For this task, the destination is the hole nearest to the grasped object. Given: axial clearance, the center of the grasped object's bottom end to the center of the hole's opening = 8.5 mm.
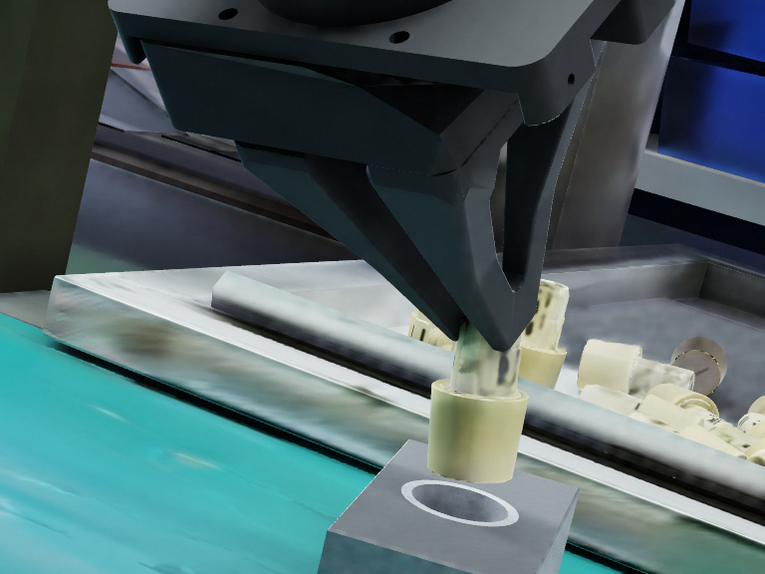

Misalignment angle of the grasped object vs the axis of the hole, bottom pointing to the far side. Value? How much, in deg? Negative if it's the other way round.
-4
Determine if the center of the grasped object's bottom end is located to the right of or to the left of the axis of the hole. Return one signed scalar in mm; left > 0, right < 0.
-0.5
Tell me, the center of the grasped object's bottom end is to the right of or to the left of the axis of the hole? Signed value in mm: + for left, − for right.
-0.5
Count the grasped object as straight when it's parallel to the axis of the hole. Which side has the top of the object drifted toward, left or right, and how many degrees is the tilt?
Left, 6°
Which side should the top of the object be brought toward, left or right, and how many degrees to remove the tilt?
Right, 6°
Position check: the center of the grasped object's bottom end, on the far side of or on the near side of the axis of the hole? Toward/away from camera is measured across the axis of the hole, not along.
Near side
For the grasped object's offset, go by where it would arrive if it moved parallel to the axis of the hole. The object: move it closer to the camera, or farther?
Farther
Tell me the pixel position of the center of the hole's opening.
(460, 502)
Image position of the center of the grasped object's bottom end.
(469, 472)
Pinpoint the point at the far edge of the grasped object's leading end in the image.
(472, 463)
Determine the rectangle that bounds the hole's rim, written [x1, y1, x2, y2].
[411, 484, 508, 522]
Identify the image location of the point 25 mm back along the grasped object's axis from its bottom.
(483, 365)
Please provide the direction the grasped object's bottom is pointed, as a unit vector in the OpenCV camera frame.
[-0.12, 0.98, 0.14]
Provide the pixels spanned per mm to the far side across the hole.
1.3
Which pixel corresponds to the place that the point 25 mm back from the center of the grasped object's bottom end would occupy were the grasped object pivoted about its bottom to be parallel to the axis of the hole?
(495, 369)
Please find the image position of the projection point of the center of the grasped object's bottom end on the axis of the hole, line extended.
(468, 468)
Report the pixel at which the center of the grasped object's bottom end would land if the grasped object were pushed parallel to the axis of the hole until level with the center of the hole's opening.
(460, 507)
